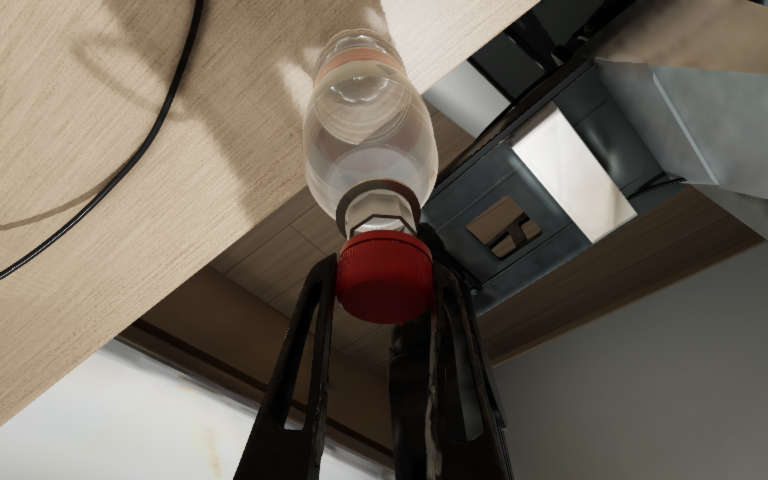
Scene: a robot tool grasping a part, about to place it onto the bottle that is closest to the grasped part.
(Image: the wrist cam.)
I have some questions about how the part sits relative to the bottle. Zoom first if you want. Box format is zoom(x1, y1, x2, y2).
zoom(280, 160, 460, 340)
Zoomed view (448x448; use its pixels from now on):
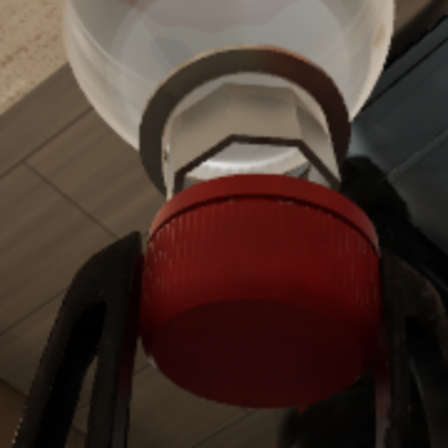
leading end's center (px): (263, 247)
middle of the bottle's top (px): (254, 204)
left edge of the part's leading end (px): (150, 248)
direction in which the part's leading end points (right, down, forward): [0.06, -0.77, 0.63]
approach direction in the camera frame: [-0.09, -0.62, 0.78]
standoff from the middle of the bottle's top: 11.8 mm
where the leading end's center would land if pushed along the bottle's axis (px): (256, 193)
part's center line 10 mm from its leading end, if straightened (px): (270, 299)
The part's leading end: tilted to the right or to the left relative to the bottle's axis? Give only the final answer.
right
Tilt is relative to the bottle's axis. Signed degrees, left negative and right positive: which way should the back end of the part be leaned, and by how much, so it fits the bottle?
+9°
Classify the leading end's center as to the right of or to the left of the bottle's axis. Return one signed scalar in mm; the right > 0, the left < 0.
0.5
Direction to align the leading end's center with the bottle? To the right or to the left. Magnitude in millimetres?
0.5 mm left
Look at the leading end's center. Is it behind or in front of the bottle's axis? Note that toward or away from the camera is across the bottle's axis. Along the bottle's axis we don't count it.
in front
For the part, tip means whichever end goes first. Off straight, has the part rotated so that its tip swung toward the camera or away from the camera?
Toward the camera
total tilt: 15°
